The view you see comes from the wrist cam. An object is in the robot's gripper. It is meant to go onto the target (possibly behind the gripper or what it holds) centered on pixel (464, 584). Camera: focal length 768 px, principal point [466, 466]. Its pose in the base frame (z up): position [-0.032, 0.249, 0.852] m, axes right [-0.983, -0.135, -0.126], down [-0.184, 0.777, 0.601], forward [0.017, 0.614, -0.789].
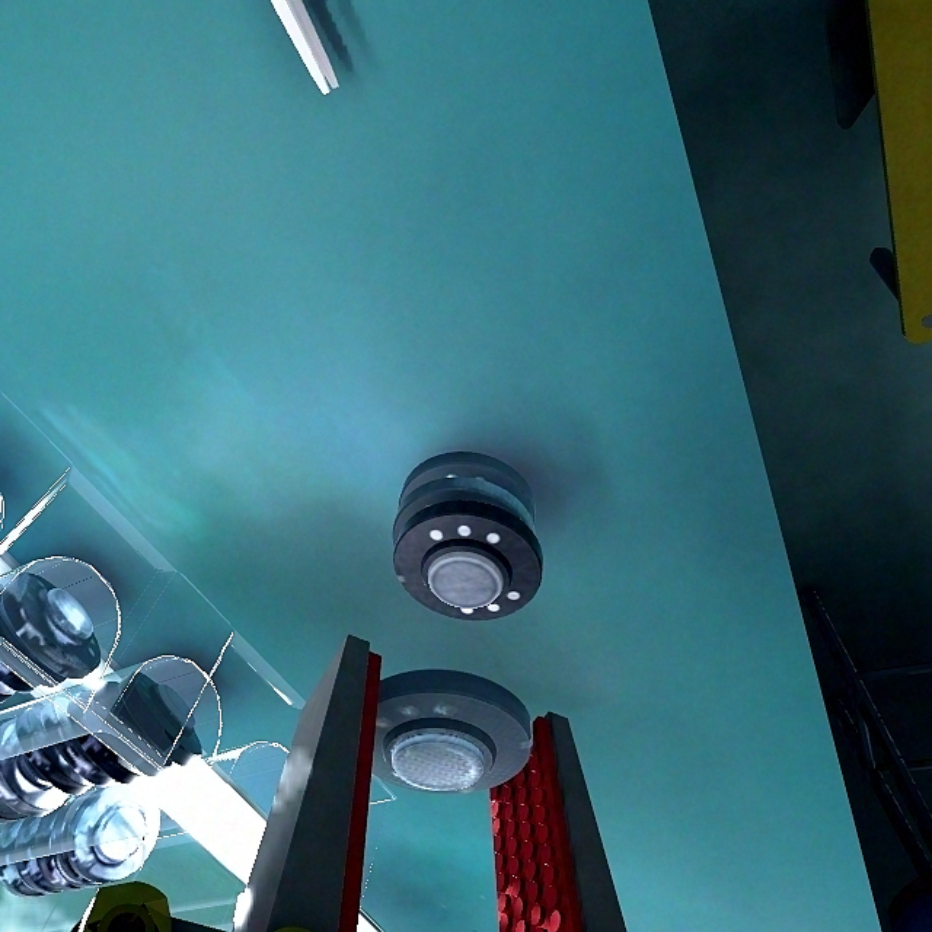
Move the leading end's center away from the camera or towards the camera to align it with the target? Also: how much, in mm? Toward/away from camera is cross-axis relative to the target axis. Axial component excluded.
towards, 2 mm
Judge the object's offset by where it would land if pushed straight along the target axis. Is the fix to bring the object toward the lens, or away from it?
Toward the lens, 2 mm.
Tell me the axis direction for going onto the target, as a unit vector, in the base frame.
[0.00, 0.00, -1.00]
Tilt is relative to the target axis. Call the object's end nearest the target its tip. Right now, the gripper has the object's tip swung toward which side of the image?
Left
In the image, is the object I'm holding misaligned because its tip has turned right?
No
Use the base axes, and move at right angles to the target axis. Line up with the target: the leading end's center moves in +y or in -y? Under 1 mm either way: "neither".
-y
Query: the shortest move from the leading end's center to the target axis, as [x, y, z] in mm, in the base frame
[0.3, -2.5, 0.0]
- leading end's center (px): [441, 723]
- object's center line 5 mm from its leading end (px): [439, 746]
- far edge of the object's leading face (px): [433, 771]
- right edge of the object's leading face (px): [530, 733]
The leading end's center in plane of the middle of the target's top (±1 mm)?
no
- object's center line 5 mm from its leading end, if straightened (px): [437, 745]
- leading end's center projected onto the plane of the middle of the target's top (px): [464, 591]
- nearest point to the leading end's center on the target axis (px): [441, 716]
